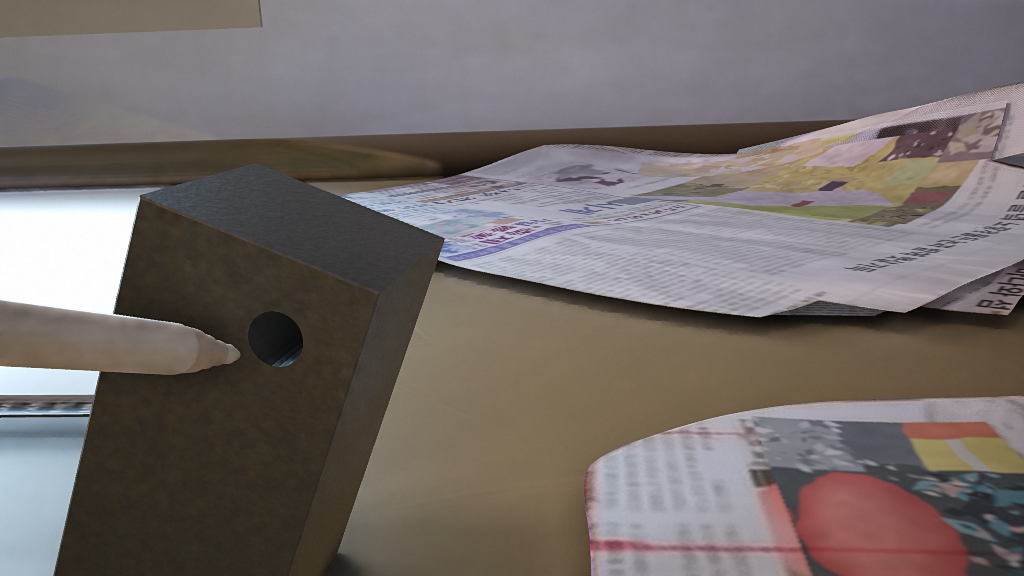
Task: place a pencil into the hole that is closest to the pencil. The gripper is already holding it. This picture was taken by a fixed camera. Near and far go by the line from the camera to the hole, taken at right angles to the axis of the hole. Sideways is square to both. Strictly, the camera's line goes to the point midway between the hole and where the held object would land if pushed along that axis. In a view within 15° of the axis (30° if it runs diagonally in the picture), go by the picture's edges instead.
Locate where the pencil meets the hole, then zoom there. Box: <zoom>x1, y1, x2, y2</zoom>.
<zoom>130, 270, 350, 490</zoom>
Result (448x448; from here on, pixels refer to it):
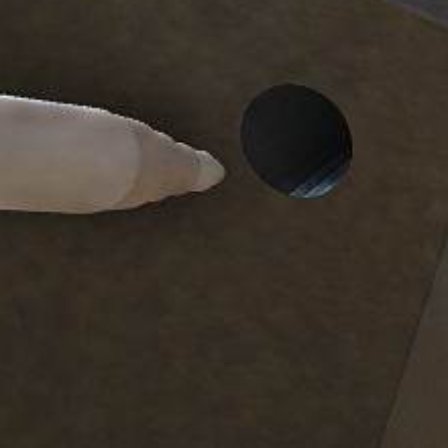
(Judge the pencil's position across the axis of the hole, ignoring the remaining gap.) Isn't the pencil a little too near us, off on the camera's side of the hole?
No
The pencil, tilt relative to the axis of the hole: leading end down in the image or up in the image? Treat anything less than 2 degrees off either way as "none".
down
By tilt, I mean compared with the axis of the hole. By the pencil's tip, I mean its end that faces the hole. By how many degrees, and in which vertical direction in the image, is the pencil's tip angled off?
21° down
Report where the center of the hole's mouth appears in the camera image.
[296, 141]
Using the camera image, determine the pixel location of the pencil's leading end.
[218, 173]
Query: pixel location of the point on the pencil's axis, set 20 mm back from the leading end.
[72, 158]
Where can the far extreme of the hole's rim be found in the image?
[253, 171]
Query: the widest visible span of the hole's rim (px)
120 px
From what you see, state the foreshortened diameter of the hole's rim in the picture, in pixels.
105 px
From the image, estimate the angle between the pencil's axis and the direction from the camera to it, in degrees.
32 degrees
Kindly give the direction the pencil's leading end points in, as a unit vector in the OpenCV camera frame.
[0.25, 0.13, 0.96]
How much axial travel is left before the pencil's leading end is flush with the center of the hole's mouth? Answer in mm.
3 mm
